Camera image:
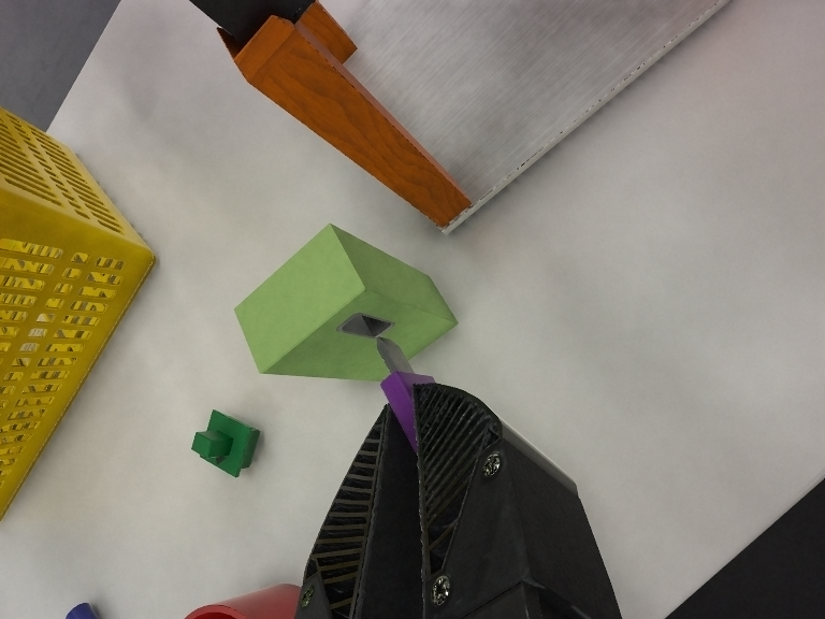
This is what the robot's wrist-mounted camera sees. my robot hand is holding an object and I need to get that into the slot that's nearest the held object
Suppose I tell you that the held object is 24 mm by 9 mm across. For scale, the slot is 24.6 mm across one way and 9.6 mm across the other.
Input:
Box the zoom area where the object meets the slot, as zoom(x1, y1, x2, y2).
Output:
zoom(300, 260, 440, 400)
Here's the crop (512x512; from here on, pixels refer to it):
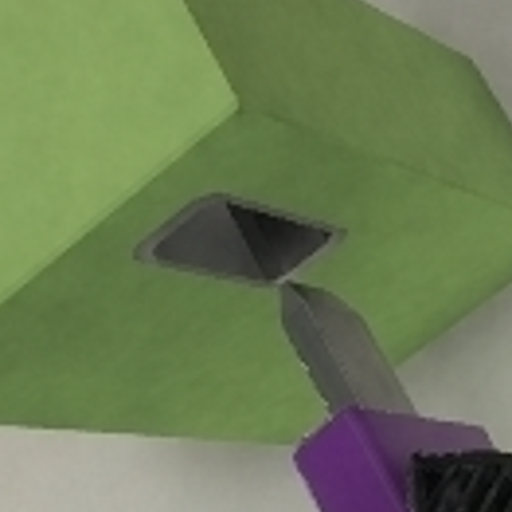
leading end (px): (304,288)
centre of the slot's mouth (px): (246,244)
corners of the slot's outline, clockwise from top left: (143,255), (213,198), (338,234), (274,284)
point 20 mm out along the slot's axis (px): (331,407)
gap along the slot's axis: 8.9 mm
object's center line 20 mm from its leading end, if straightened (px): (395,460)
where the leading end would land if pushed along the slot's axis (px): (266,216)
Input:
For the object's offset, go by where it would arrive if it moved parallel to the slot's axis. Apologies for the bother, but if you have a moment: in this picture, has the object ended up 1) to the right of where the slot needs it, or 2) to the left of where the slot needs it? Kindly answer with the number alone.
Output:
1
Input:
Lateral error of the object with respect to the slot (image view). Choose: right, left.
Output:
Right
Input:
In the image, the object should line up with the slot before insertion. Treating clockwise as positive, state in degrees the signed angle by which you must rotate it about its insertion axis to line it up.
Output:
+3°
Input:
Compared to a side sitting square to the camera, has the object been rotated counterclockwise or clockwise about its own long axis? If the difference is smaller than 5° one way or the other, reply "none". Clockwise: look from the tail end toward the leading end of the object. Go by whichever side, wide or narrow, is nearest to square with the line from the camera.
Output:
counterclockwise
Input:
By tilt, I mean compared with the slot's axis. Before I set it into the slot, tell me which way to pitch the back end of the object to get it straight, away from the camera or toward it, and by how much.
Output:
Away from the camera by 6°
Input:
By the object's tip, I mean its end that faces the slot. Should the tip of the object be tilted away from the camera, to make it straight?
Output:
No
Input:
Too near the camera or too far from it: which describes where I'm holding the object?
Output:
Too near the camera.
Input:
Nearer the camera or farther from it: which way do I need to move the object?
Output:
Farther from it.
